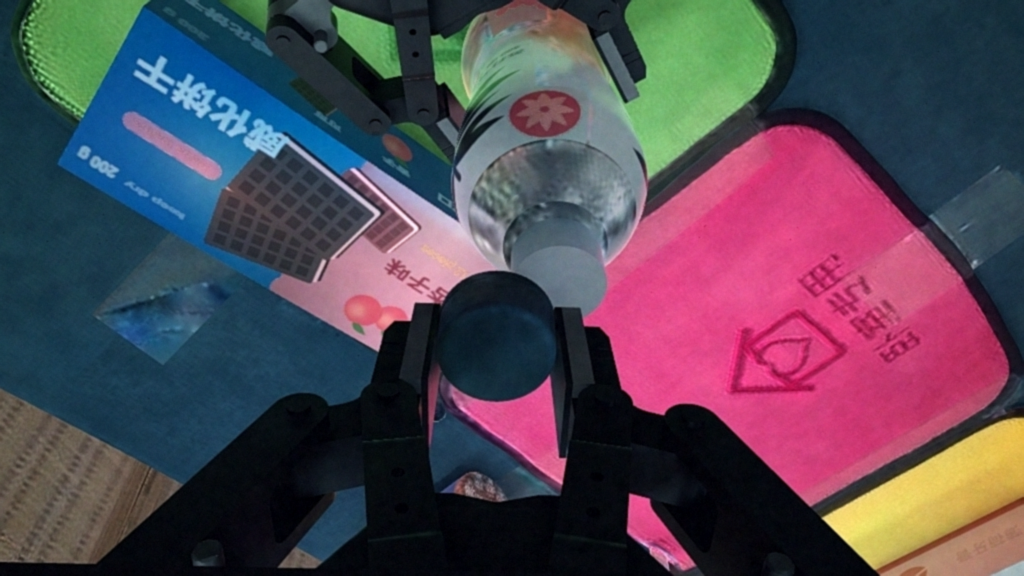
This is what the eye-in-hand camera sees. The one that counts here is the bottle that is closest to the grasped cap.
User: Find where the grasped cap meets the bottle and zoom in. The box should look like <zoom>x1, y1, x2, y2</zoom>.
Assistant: <zoom>340, 110, 730, 500</zoom>
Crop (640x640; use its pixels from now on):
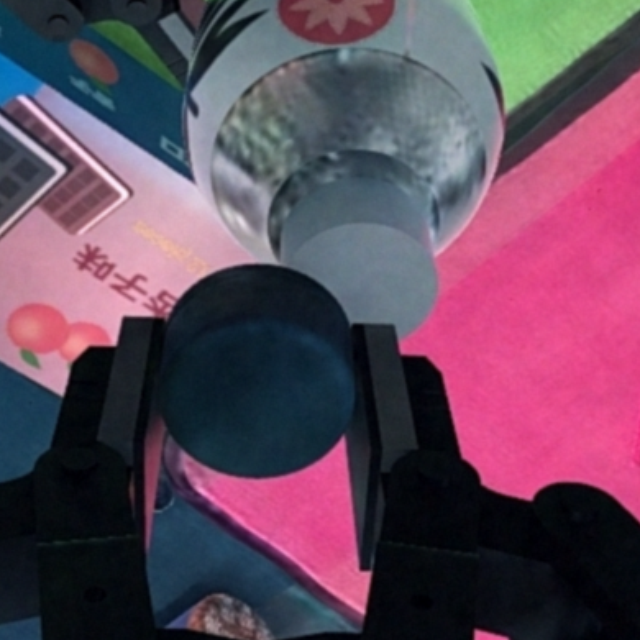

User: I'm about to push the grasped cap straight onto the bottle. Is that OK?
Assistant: Not yet. Tilt the grasped cap's tail end 4.9° away from the viewer, pivoting on its leading end. Move the grasped cap 18 mm to the right and 4 mm toward the viewer. Then push it straight on.

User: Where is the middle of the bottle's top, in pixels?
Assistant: (359, 289)

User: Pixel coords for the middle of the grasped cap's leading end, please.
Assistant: (257, 345)

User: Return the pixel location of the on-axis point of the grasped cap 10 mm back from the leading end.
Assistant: (257, 378)

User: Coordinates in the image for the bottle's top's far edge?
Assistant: (361, 352)

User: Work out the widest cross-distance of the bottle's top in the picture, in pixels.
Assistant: 157 px

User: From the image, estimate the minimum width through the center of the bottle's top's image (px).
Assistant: 129 px

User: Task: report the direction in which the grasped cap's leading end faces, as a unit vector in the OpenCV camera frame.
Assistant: [-0.01, -0.50, 0.87]

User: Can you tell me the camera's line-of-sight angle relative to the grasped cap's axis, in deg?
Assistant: 32.4°

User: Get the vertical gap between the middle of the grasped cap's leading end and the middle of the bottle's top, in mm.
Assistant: 9 mm

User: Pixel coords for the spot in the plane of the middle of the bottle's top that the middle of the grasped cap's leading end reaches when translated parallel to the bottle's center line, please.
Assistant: (257, 312)
